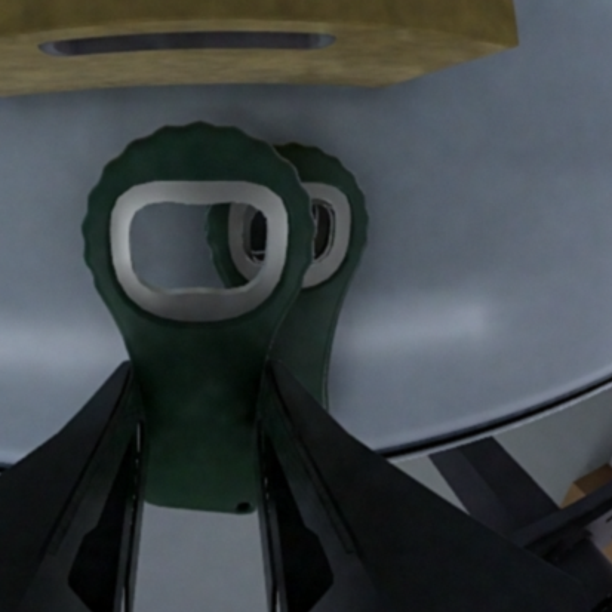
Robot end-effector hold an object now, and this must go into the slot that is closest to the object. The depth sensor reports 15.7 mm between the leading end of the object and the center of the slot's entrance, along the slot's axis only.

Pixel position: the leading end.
(197, 120)
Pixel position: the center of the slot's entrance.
(186, 41)
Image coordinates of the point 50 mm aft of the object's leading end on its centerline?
(202, 357)
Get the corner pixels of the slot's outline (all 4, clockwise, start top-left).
(45, 43), (327, 34), (311, 49), (65, 56)
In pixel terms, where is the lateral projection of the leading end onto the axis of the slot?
(188, 122)
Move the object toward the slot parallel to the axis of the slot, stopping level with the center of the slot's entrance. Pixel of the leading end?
(195, 36)
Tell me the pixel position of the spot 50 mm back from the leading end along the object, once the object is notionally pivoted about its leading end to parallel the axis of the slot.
(202, 375)
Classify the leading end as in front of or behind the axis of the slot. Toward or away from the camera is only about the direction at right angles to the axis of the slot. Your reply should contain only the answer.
in front
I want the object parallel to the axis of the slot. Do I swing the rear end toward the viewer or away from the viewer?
toward
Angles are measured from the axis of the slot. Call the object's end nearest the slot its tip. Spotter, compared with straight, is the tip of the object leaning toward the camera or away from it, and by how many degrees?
Toward the camera, 8.1°
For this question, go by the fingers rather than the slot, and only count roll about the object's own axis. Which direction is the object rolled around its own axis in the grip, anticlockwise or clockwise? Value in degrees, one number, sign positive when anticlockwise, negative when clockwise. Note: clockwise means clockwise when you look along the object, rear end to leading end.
-0.4
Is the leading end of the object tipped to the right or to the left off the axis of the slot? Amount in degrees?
left, 0.3°
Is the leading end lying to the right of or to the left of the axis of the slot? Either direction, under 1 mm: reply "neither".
right
